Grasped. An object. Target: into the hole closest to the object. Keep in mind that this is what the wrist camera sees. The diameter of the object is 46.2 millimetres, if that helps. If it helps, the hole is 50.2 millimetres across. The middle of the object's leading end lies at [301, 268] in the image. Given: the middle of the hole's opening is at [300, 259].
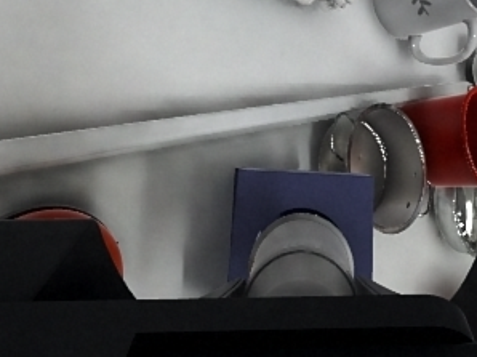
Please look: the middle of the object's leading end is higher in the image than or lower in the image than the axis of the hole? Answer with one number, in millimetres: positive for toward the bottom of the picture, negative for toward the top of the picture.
-4
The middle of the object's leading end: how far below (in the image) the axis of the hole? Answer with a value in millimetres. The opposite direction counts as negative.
-4
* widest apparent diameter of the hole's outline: 107 px
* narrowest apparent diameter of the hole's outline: 97 px
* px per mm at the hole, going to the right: 1.9
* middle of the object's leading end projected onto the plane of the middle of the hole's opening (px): [300, 251]
